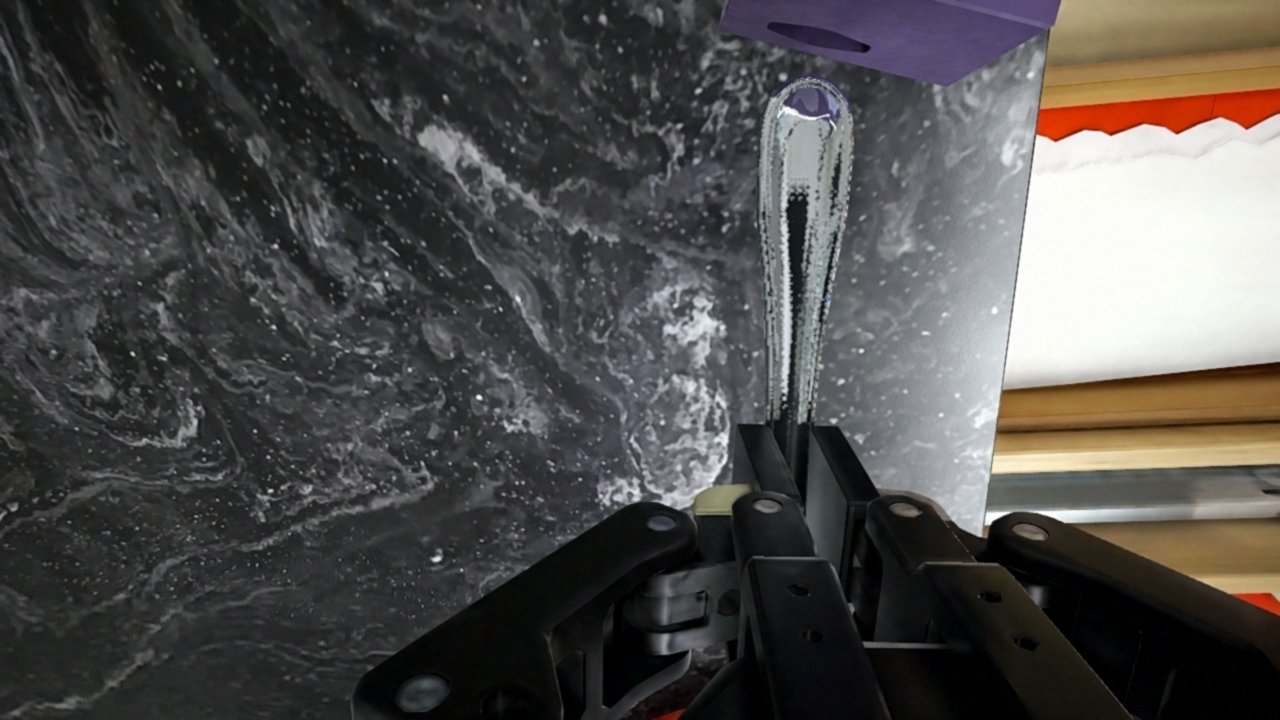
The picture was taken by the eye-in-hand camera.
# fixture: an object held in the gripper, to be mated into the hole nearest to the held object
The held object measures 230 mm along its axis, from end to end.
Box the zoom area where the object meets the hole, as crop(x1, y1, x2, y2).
crop(520, 0, 1070, 550)
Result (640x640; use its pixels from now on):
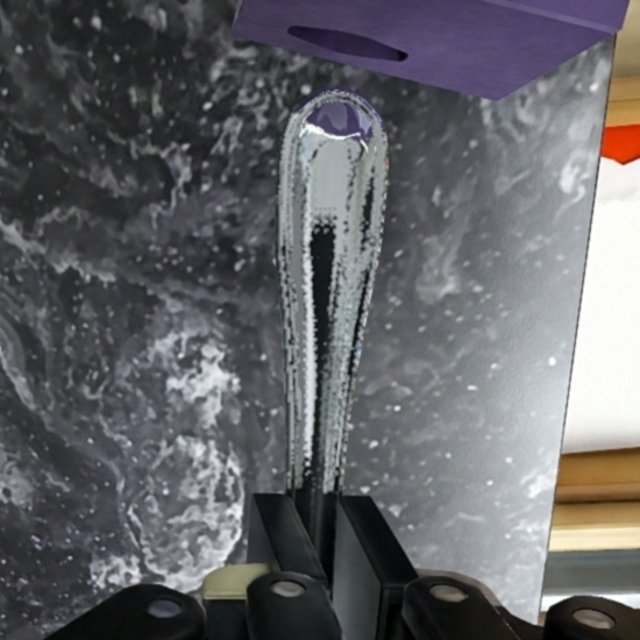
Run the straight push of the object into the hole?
No. Tilt the object's back end 12 deg left and 3 deg closer to the camera, pivoting on its leading end. Shift the object 2 mm farther from the camera. Then guide it straight in.
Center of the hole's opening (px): (347, 43)
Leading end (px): (336, 87)
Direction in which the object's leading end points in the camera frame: [0.02, -0.99, -0.13]
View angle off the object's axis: 76 deg
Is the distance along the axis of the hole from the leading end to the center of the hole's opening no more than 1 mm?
No
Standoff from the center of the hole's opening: 8 mm
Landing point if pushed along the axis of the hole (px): (348, 40)
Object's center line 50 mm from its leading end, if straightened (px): (269, 358)
